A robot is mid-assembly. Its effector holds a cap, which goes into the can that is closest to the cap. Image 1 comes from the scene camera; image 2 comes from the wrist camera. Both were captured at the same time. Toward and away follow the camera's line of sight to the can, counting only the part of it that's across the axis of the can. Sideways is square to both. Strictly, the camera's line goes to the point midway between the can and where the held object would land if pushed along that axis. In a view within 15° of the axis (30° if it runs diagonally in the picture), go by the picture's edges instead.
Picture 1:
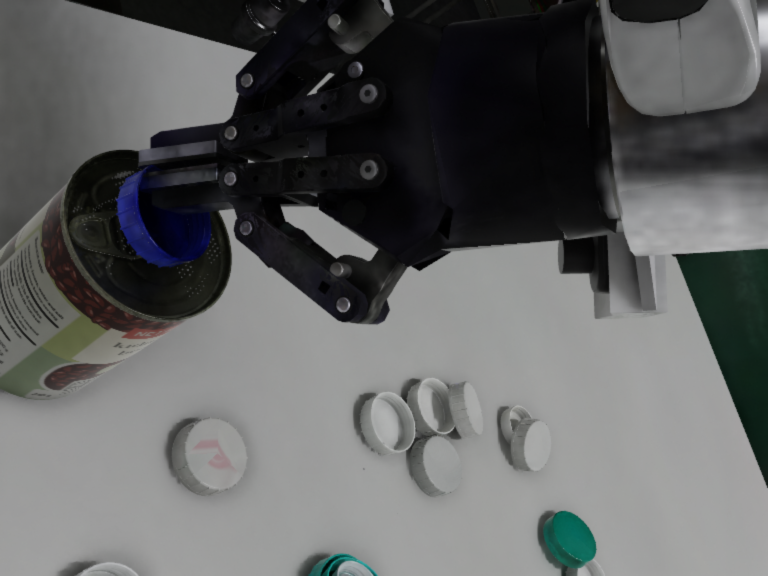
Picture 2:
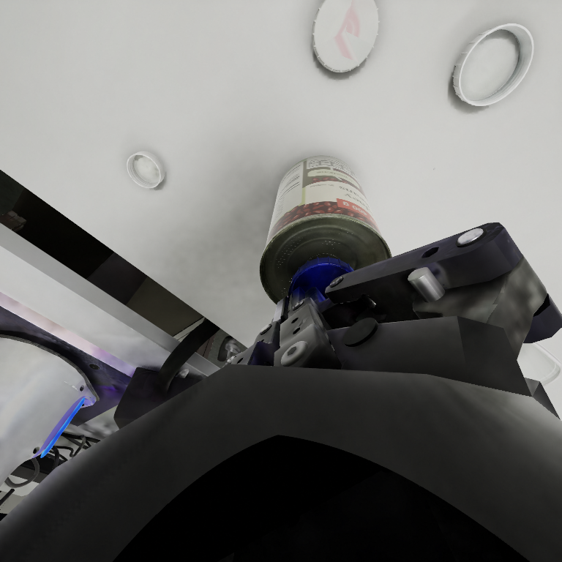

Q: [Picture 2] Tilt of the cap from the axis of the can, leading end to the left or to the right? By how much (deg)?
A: 0°
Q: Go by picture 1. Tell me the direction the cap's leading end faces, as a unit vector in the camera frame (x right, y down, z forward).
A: [-0.84, 0.24, 0.48]
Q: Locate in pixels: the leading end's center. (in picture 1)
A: [154, 220]
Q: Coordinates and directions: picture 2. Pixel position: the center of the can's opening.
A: [324, 276]
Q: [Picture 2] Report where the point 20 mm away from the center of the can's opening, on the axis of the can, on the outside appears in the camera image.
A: [326, 300]
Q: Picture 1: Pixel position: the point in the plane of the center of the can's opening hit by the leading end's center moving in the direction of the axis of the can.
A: [145, 227]
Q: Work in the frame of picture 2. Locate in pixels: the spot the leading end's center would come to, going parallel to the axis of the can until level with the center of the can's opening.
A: [324, 281]
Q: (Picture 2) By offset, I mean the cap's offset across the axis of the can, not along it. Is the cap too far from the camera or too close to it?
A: Too far from the camera, by 4 mm.
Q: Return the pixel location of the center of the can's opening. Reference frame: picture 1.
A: [154, 232]
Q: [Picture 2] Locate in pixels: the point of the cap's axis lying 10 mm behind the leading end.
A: [325, 297]
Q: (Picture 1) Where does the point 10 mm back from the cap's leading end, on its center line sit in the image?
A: [172, 213]
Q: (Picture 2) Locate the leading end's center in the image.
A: [324, 288]
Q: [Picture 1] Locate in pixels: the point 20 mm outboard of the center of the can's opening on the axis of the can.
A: [180, 211]
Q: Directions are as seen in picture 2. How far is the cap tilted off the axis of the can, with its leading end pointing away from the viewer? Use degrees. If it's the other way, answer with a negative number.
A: 14
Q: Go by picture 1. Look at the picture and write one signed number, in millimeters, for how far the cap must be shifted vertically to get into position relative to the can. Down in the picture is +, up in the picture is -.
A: +4 mm
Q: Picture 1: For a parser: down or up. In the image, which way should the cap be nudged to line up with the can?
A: down
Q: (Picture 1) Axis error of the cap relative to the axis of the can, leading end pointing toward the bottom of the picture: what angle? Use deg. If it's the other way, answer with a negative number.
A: -13
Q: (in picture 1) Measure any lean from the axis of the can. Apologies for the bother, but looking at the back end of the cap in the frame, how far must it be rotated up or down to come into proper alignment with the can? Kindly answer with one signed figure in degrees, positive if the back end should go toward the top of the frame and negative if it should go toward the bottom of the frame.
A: +13°
